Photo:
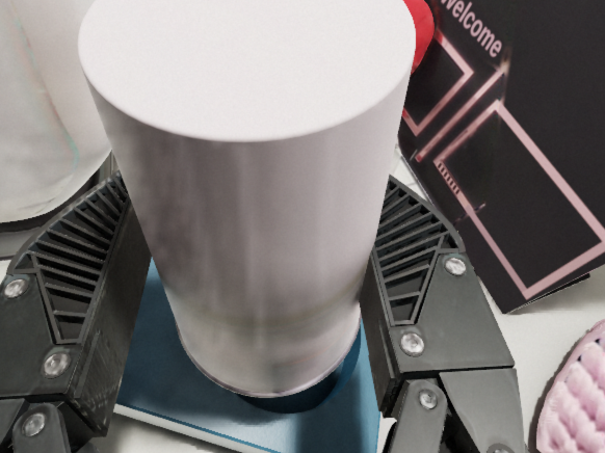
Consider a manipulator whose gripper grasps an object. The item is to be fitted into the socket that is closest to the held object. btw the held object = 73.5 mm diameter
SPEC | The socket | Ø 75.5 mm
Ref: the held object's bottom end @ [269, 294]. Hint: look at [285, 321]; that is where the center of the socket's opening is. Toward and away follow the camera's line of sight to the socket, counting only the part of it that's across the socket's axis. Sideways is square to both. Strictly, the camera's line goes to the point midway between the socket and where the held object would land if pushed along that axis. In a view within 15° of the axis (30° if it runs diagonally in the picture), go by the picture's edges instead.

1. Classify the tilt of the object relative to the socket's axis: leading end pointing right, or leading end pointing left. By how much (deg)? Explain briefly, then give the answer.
Leading end at [269, 294]
50 mm back along its center line: [263, 229]
If it were straight, that would be at [299, 233]
The difference has a component of 32.0 px left
At about 3.34 px/mm, that's 32.0 / 3.34 = 9.6 mm
Its upper end leans asin(9.6 / 50) = 11° that way, so its leading end points right
=> 11° right
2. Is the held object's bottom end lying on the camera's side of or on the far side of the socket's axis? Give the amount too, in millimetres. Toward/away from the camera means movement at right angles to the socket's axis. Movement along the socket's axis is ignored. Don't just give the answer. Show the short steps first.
Leading end at [269, 294], socket at [285, 321]
Gap along the axis ≈ 36.3 mm
Pushed straight in, it lands at [254, 322]
Its miss has a component of 16.9 px towards the camera
Scale that way ≈ 2.13 px/mm
Offset = 16.9 / 2.13 = 7.9 mm
=> 7.9 mm to the camera's side
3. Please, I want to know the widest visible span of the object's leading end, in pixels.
188
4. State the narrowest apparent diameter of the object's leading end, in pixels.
182
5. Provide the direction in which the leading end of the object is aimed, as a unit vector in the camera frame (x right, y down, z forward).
[-0.02, 0.60, 0.80]
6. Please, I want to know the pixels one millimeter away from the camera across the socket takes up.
2.1
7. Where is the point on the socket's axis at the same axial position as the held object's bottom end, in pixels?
[304, 293]
